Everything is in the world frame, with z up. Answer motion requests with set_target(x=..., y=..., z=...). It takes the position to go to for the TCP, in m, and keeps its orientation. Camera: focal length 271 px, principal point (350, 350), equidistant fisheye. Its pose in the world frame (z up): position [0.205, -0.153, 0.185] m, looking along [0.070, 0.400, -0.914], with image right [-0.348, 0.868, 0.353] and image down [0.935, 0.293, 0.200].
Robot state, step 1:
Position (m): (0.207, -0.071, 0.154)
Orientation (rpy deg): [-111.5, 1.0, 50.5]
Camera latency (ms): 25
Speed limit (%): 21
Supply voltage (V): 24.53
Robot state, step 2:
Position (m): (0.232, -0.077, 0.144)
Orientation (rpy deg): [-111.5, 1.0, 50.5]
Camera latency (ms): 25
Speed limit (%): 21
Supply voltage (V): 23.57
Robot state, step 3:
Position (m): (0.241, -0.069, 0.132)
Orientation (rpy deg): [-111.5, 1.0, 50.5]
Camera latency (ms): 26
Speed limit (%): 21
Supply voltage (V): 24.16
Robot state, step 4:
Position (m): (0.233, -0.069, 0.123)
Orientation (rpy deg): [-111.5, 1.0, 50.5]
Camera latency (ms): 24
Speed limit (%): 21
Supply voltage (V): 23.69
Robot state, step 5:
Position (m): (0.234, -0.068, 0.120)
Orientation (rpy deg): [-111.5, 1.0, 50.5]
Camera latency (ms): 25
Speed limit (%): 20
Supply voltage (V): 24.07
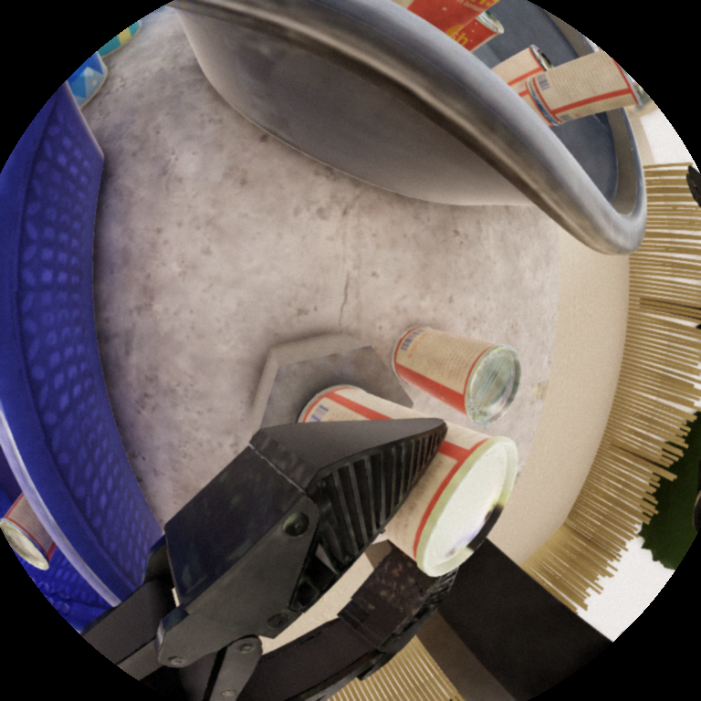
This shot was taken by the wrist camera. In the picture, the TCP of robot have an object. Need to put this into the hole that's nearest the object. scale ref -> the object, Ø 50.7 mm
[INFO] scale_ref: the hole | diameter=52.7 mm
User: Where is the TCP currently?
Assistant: (0.234, -0.068, 0.120)

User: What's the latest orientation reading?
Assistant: [-111.5, 1.0, 50.5]

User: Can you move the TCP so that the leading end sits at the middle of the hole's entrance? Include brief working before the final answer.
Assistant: Now at (0.234, -0.068, 0.120)
Move by (0.002, 0.004, -0.008)
x: 0.234 + 0.002 = 0.236
y: -0.068 + 0.004 = -0.064
z: 0.120 - 0.008 = 0.112
So: set_target(x=0.236, y=-0.064, z=0.112)

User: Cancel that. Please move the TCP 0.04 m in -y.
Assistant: set_target(x=0.234, y=-0.108, z=0.120)
